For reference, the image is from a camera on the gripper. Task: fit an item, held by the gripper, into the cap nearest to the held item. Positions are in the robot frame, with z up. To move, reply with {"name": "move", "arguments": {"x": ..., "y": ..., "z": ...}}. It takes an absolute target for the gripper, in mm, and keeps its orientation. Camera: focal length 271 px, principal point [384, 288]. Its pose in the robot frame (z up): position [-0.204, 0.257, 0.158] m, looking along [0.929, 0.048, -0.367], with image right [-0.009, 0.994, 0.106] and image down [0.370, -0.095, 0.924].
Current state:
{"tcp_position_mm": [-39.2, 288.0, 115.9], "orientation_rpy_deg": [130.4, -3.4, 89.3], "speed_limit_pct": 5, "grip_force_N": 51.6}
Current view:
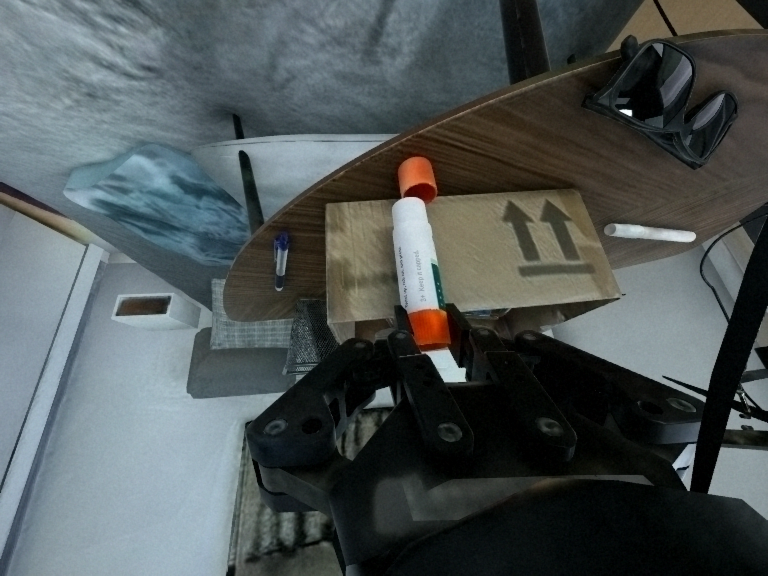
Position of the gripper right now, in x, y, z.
[-39.2, 288.0, 115.9]

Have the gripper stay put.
{"name": "move", "arguments": {"x": -39.2, "y": 288.0, "z": 115.9}}

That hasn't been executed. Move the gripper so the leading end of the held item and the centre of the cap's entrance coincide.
{"name": "move", "arguments": {"x": -37.7, "y": 297.9, "z": 104.3}}
